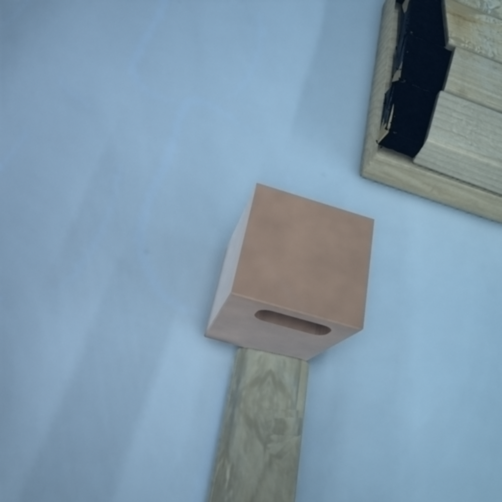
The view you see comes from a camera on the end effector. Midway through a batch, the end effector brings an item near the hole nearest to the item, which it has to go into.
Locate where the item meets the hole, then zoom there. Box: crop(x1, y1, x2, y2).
crop(160, 222, 440, 502)
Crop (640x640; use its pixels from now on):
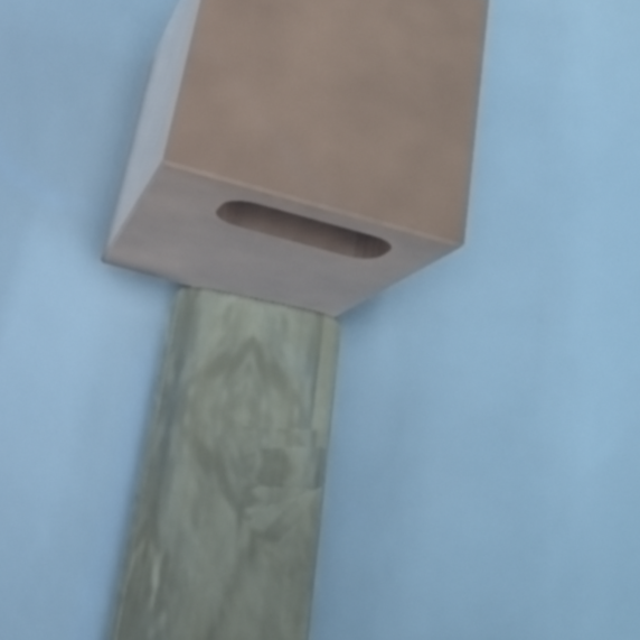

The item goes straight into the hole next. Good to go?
Not yet. Tilt the item's tail end 4 degrees to the far side, pivoting on its leading end. Twist it 6 degrees clockwise, as seen from its tail end. Move the item 0.46 cm right and 0.33 cm to the near side. Then push it straight in.

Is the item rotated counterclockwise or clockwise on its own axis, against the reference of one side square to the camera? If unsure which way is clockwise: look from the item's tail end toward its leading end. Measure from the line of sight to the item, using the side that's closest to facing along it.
Clockwise
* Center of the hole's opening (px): (303, 230)
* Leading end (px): (257, 307)
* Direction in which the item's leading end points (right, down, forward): [0.17, -0.85, 0.50]
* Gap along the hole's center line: 1.16 cm
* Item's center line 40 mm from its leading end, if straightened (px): (201, 610)
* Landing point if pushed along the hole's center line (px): (271, 231)
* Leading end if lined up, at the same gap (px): (289, 308)
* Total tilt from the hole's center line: 5 degrees
